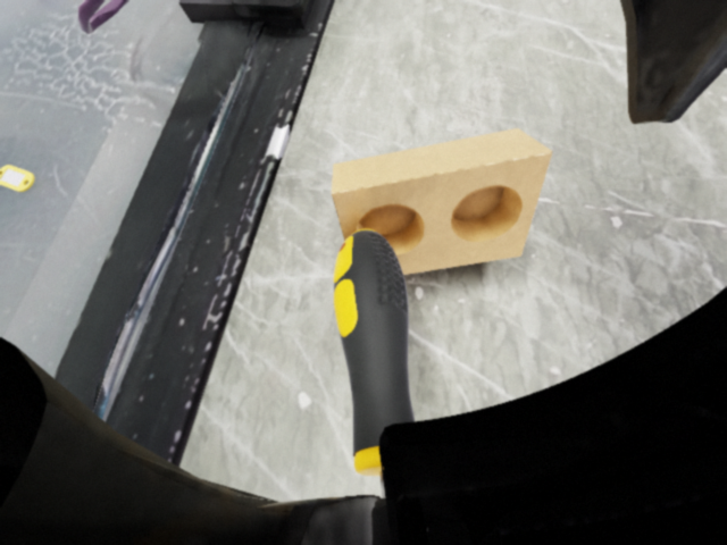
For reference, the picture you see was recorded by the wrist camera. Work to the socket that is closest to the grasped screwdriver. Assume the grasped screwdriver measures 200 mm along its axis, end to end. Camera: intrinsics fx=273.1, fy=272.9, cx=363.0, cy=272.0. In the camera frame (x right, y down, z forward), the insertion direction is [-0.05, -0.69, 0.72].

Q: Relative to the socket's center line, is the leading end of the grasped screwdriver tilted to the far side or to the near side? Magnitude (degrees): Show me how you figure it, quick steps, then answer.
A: If it were straight, the grasped screwdriver would be seen about 37° from end-on
It's seen about 39° from end-on
Its back end leans 39 - 37 = 2° to the far side, so its leading end points to the near side
So: 2° to the near side
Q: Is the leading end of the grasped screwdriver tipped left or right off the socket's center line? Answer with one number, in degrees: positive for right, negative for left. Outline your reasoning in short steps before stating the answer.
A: Leading end at (364, 240)
50 mm back along its center line: (372, 317)
If it were straight, that would be at (371, 315)
The difference has a component of 0.8 px right
At about 2.46 px/mm, that's 0.8 / 2.46 = 0.3 mm
Its back end leans asin(0.3 / 50) = 0° that way
So: 0
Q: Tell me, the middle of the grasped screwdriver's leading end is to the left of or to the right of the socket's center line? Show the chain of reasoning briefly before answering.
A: Leading end at (364, 240), socket at (390, 232)
Gap along the axis ≈ 3.0 mm
Pushed straight in, it lands at (364, 237)
Its miss has a component of 26.7 px left
Scale that way ≈ 1.85 px/mm
Offset = 26.7 / 1.85 = 14.4 mm
So: Left
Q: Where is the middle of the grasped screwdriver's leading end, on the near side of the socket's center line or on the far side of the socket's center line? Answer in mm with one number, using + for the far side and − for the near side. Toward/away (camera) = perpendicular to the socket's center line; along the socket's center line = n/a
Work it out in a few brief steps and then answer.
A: Leading end at (364, 240), socket at (390, 232)
Gap along the axis ≈ 3.0 mm
Pushed straight in, it lands at (364, 237)
Its miss has a component of 0.8 px to the far side
Scale that way ≈ 1.5 px/mm
Offset = 0.8 / 1.5 = 0.5 mm
So: 0.5
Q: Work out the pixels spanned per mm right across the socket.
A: 1.9
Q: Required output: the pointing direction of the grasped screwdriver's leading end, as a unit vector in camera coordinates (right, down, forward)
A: [-0.06, -0.71, 0.70]
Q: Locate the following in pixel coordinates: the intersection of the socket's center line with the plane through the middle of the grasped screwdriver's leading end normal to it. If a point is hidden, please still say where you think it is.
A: (391, 235)
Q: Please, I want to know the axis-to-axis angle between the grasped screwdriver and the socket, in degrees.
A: 2
